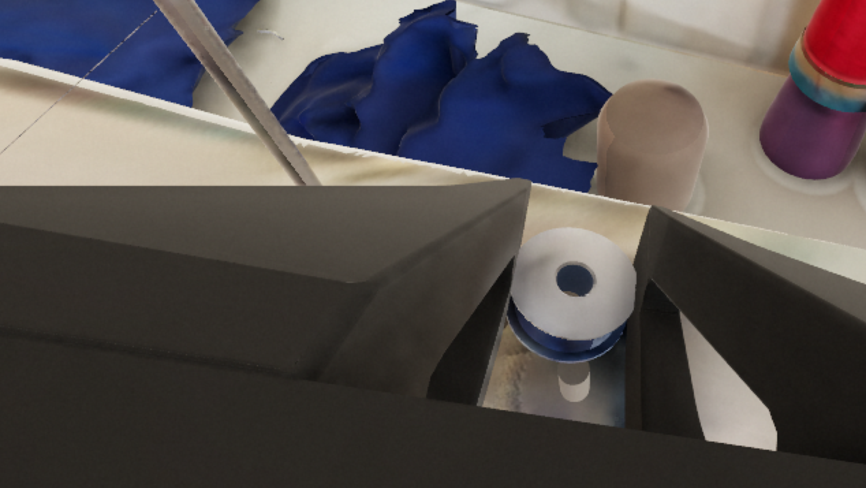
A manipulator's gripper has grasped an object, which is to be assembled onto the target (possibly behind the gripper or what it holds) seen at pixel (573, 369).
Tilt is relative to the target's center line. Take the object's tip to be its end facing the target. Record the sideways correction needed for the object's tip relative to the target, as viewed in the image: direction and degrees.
Right, 11°
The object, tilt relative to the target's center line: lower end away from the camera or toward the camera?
Toward
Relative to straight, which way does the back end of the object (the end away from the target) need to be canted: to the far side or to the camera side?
Camera side
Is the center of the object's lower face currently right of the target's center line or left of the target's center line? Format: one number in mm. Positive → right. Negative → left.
-0.3
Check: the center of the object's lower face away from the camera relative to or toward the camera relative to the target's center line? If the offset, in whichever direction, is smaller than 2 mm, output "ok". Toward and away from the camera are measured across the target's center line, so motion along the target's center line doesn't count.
Away
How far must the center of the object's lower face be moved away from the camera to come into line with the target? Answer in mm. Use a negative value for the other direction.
-9.4
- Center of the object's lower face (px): x=567, y=306
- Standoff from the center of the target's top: 5.7 mm
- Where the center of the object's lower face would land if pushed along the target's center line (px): x=568, y=318
